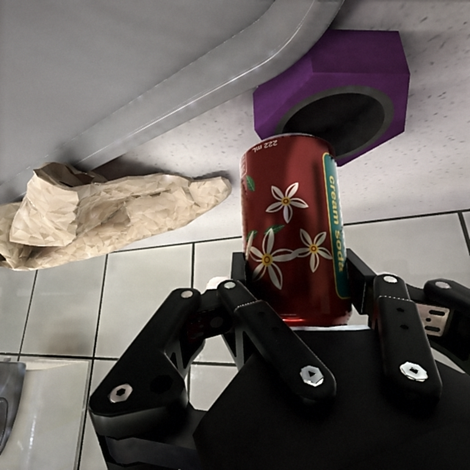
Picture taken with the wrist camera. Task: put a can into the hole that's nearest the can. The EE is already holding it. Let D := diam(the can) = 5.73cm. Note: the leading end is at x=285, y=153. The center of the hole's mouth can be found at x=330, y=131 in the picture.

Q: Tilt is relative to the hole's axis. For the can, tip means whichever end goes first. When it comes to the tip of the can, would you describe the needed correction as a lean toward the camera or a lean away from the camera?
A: Away
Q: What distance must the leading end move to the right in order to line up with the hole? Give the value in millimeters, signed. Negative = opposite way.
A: 27.7
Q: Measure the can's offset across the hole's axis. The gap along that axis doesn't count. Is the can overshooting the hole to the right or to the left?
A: left
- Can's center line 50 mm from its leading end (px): x=290, y=232
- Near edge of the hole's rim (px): x=330, y=95
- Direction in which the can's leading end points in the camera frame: [-0.03, -0.98, 0.20]
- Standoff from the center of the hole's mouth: 10.7 mm
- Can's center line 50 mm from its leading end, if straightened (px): x=291, y=229
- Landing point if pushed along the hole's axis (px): x=284, y=138
